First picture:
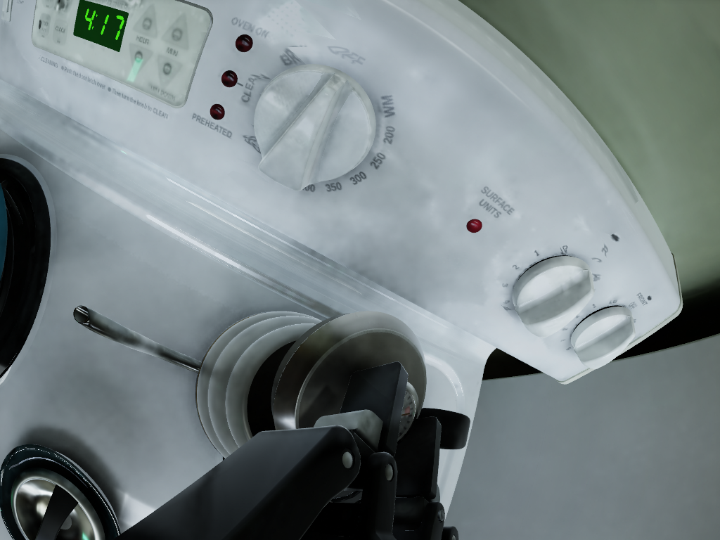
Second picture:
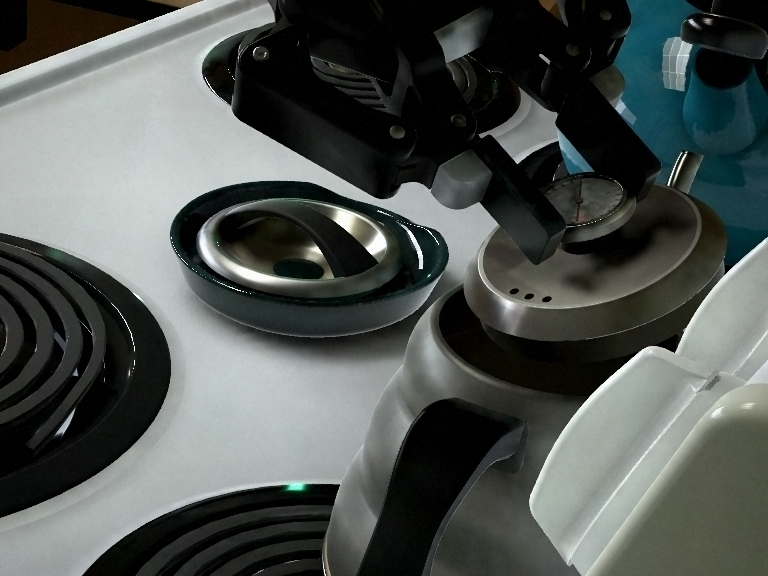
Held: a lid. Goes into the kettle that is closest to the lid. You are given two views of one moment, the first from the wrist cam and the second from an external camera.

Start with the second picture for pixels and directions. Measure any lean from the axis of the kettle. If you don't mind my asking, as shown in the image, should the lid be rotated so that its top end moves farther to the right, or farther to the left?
Its top end should move 20° farther to the right.
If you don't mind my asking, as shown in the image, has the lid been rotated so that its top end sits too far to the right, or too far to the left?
Its top end sits 20° too far to the left.
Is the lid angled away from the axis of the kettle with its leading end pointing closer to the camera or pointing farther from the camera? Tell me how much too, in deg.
9° farther
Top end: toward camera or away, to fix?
away
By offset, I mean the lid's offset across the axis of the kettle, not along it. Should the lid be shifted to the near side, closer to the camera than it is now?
No
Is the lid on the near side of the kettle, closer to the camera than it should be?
Yes
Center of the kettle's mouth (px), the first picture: (320, 408)
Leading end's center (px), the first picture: (348, 391)
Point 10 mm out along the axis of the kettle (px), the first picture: (326, 410)
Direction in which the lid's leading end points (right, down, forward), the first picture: [-0.55, -0.05, 0.84]
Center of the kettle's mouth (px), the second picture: (559, 333)
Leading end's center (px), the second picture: (599, 286)
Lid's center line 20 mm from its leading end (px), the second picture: (586, 234)
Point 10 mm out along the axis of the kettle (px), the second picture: (564, 306)
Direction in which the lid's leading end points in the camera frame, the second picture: [0.27, 0.81, 0.53]
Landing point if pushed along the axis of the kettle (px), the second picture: (588, 348)
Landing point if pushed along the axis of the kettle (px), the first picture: (331, 390)
